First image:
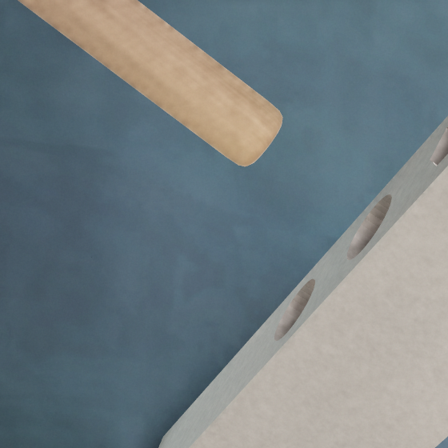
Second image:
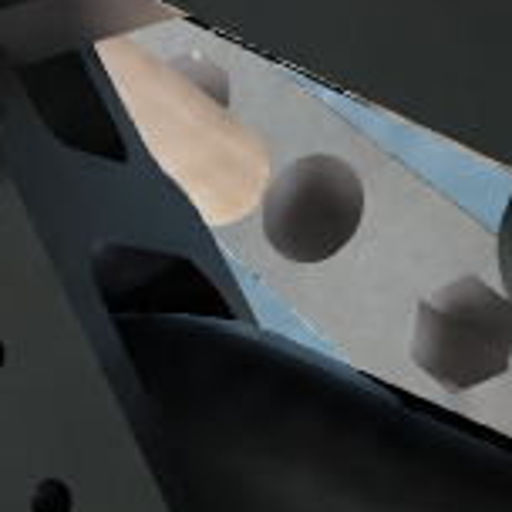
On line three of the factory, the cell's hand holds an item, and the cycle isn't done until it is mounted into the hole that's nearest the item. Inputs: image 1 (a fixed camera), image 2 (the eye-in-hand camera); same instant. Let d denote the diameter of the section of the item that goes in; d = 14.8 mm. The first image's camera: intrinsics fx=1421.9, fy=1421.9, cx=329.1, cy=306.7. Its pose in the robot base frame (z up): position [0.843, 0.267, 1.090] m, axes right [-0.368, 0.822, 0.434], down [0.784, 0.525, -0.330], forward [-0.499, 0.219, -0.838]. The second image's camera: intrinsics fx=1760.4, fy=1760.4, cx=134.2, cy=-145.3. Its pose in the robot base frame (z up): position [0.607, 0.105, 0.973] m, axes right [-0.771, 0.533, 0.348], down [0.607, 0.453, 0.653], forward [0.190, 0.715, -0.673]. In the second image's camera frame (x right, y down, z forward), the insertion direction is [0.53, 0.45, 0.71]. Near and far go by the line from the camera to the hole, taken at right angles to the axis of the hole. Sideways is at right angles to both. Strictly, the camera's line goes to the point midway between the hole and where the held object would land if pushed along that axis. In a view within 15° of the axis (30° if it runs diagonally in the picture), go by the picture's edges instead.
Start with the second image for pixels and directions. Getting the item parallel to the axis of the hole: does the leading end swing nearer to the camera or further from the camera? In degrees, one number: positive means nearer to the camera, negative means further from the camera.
4
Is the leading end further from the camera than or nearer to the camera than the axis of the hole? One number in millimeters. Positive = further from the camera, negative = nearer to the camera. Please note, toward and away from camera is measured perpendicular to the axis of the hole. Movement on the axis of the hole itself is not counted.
-5.2
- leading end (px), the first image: (266, 143)
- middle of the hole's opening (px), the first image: (369, 227)
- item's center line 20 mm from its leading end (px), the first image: (190, 85)
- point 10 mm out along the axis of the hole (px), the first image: (331, 202)
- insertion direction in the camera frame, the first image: [0.82, 0.53, 0.22]
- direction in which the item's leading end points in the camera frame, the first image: [0.78, 0.57, 0.25]
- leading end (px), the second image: (226, 177)
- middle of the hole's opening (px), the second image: (312, 207)
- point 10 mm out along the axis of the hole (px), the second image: (280, 186)
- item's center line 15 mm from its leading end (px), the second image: (175, 143)
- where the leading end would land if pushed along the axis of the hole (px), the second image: (325, 242)
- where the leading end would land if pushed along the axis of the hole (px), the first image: (380, 219)
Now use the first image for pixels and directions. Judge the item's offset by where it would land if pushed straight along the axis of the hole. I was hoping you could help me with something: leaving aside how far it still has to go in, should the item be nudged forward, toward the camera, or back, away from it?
back
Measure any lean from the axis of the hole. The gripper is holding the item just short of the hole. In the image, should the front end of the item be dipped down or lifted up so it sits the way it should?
up
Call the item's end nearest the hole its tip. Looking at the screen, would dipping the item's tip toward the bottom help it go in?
No
